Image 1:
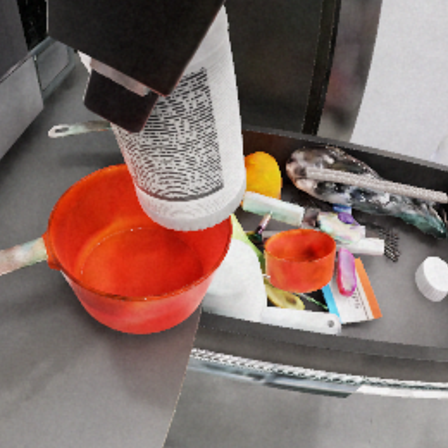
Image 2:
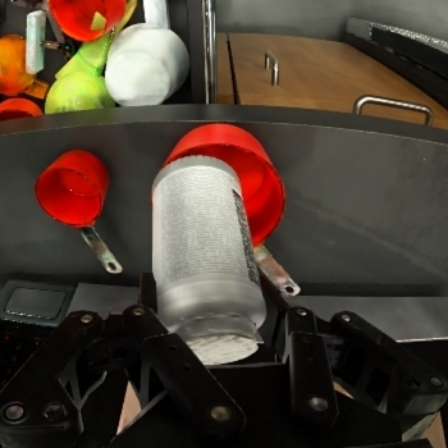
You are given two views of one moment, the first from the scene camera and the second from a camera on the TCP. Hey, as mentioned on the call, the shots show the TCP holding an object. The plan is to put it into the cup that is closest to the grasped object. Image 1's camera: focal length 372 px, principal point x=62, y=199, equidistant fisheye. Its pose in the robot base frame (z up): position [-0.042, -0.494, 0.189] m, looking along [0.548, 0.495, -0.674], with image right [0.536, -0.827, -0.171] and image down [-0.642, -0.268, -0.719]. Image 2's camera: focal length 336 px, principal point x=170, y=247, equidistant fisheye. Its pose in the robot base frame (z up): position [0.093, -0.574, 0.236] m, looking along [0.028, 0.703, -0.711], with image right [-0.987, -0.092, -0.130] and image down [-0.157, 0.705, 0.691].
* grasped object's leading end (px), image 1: x=192, y=189
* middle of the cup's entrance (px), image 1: x=138, y=220
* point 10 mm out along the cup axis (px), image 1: x=138, y=206
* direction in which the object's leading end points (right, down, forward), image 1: [0.39, 0.63, 0.67]
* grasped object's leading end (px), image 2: x=195, y=186
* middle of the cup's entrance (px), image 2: x=218, y=205
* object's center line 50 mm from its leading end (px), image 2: x=203, y=254
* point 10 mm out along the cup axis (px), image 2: x=217, y=214
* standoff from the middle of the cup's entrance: 13.4 mm
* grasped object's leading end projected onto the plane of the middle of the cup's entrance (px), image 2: x=197, y=174
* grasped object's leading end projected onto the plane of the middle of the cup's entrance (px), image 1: x=190, y=209
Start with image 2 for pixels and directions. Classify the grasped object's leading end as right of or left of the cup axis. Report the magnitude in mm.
left, 15.2 mm
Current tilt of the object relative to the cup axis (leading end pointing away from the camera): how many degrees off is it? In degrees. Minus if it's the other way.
-10
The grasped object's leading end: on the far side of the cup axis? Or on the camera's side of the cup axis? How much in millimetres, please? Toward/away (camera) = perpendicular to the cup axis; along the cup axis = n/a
camera's side, 23.3 mm
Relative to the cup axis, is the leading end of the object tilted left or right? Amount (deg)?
left, 9°
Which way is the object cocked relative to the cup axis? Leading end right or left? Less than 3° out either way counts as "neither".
left
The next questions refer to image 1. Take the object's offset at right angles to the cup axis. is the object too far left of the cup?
no
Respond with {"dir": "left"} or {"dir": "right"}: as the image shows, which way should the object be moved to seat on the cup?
{"dir": "left"}
